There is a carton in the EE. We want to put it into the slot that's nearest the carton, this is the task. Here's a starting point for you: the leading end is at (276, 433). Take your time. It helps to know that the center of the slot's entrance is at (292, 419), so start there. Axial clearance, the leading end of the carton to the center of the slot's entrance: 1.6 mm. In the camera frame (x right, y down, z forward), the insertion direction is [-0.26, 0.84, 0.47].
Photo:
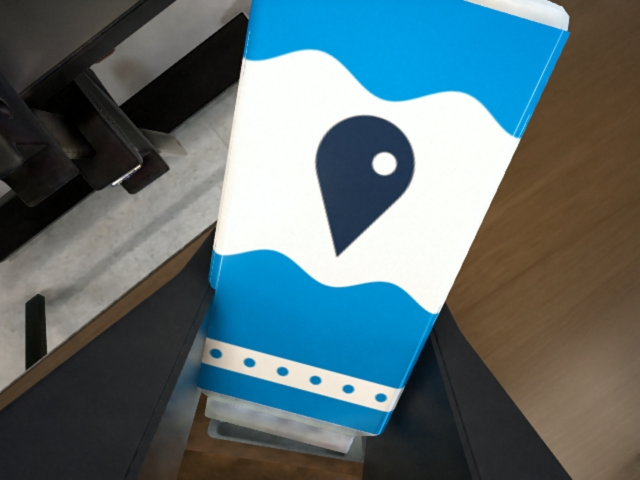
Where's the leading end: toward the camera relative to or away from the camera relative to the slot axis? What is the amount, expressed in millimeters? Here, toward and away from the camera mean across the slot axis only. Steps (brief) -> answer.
Leading end at (276, 433), slot at (292, 419)
Gap along the axis ≈ 1.6 mm
Pushed straight in, it lands at (275, 437)
Its miss has a component of 22.3 px toward the camera
Scale that way ≈ 3.1 px/mm
Offset = 22.3 / 3.1 = 7.2 mm
Answer: Toward, 7.2 mm
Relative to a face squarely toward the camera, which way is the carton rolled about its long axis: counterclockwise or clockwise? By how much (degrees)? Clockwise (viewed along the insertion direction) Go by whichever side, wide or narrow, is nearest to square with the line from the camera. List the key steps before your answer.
Across its leading end, its midline runs from (205, 415) to (346, 450)
Square to the camera, that would run from (207, 411) to (346, 454)
So it's rolled about 4° counterclockwise
Answer: Counterclockwise, 4°
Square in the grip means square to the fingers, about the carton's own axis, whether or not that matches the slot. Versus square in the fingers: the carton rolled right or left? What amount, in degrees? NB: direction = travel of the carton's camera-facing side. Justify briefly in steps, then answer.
Across its leading end, its midline runs from (205, 415) to (346, 450)
Square in the fingers, that would run from (204, 420) to (346, 444)
So it's rolled about 6° left
Answer: Left, 6°
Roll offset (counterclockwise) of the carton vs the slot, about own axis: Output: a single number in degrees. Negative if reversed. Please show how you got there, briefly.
Across its leading end, its midline runs from (205, 415) to (346, 450)
Matched to the slot, that would run from (203, 422) to (346, 443)
So it's rolled about 7° clockwise
Answer: -7
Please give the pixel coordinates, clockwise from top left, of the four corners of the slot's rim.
(226, 383), (358, 406), (364, 459), (215, 436)
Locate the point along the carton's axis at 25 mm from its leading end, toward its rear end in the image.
(297, 361)
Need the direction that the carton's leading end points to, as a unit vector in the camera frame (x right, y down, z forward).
[-0.24, 0.85, 0.47]
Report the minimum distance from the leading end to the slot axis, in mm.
7.8 mm
